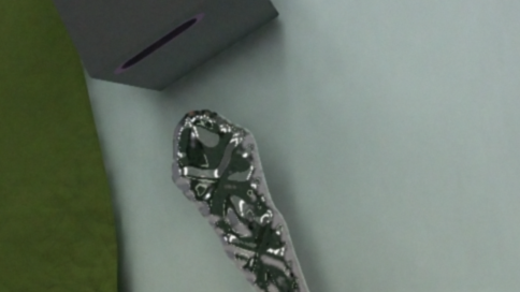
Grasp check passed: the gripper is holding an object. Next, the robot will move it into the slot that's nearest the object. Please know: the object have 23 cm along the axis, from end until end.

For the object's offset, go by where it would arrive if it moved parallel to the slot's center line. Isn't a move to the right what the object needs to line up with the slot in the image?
Yes

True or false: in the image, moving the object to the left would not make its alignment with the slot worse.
False
